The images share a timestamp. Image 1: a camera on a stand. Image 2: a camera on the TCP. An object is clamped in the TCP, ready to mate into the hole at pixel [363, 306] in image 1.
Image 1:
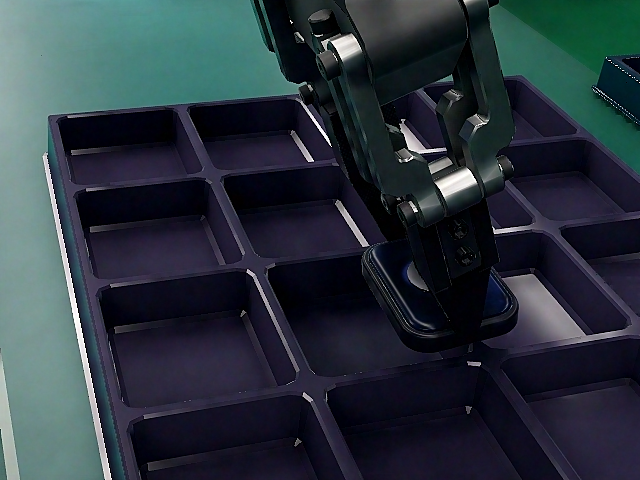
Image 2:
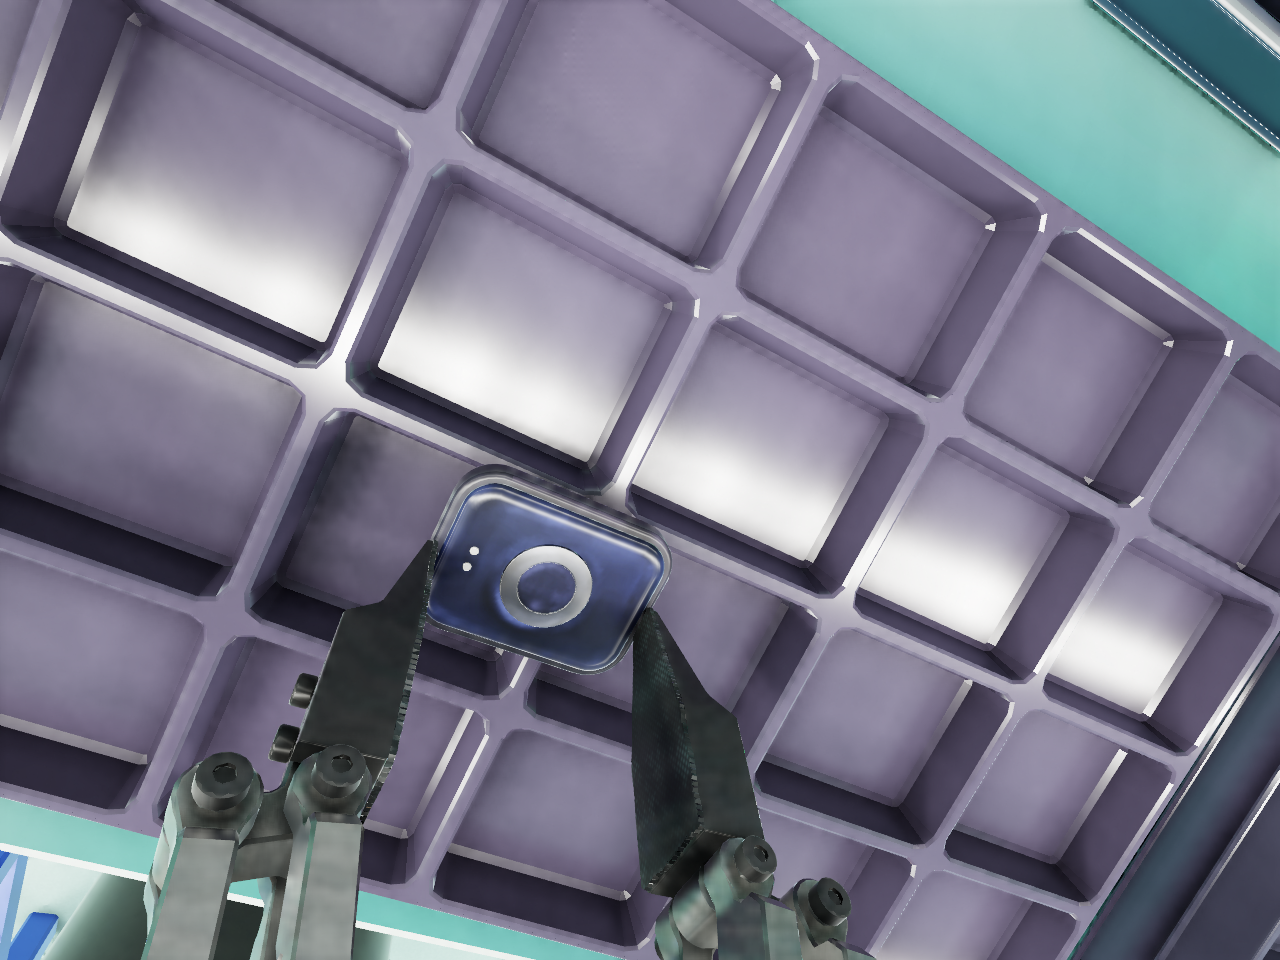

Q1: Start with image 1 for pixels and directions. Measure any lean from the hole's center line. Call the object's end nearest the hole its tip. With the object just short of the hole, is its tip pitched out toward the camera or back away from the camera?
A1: Back away from the camera
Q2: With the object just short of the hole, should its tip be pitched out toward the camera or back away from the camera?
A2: Out toward the camera
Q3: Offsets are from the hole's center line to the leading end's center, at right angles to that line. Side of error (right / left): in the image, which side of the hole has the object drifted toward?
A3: Right
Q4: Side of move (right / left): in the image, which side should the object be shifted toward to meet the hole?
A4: Left
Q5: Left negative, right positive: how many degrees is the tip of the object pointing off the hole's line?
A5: 4.5°
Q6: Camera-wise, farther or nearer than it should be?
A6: Nearer
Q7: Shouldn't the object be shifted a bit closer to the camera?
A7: No
